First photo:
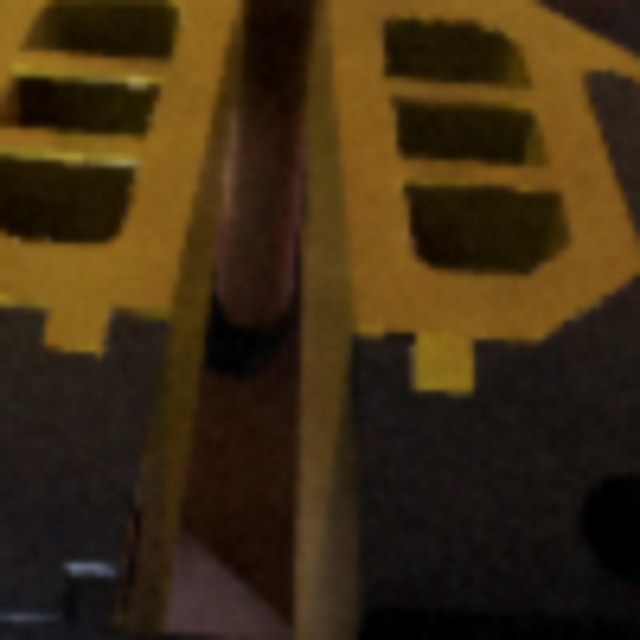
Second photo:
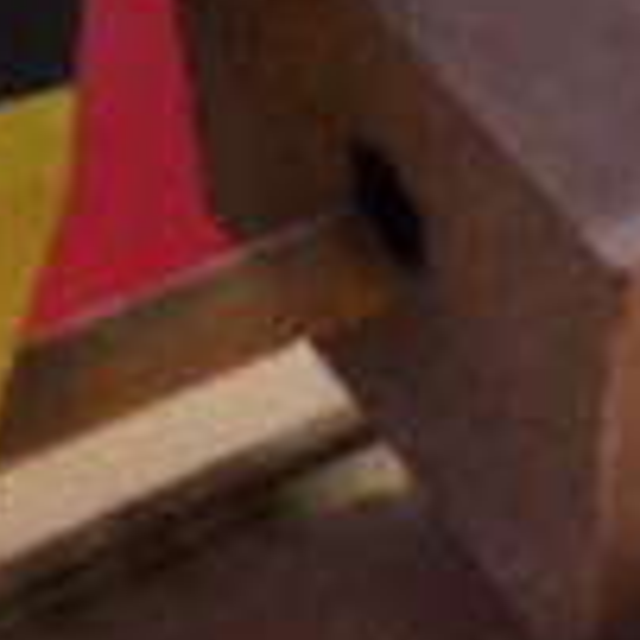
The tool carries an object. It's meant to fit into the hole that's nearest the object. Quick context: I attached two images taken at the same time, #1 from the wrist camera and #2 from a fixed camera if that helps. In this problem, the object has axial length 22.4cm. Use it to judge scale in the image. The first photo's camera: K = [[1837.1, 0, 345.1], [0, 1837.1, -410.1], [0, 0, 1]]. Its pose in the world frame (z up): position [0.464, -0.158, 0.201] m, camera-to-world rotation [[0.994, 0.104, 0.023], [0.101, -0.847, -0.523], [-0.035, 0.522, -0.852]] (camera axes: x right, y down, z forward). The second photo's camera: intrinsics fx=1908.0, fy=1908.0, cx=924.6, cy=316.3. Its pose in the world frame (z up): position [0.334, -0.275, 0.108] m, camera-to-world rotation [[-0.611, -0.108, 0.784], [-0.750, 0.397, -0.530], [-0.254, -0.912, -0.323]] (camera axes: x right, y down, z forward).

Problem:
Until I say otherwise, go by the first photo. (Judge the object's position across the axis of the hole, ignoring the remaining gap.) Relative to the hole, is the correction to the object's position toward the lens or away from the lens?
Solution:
Toward the lens

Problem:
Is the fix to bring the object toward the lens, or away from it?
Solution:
Toward the lens, 3 mm.

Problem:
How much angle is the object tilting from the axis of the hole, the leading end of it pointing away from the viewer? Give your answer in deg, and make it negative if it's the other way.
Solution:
0.0
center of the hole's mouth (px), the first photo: [229, 332]
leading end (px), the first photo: [253, 298]
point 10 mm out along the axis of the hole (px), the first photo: [236, 268]
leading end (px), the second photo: [370, 253]
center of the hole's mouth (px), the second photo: [388, 207]
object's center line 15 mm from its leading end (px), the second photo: [171, 338]
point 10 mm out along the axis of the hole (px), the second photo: [256, 260]
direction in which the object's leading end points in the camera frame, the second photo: [0.74, -0.40, 0.54]
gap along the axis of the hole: 2 mm
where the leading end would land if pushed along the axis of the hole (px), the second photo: [391, 244]
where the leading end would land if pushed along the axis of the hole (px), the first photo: [251, 308]

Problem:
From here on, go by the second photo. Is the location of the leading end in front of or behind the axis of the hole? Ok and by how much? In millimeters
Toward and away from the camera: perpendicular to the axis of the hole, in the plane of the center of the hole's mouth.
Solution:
behind, 3 mm

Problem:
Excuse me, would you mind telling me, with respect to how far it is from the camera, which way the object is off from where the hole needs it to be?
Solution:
Too far from the camera

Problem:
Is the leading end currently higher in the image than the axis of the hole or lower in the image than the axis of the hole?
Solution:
lower

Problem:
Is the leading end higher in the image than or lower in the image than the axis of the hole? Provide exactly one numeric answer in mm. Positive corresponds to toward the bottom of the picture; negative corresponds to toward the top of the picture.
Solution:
+3

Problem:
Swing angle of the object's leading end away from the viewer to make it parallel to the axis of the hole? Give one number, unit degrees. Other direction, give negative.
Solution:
-0.8
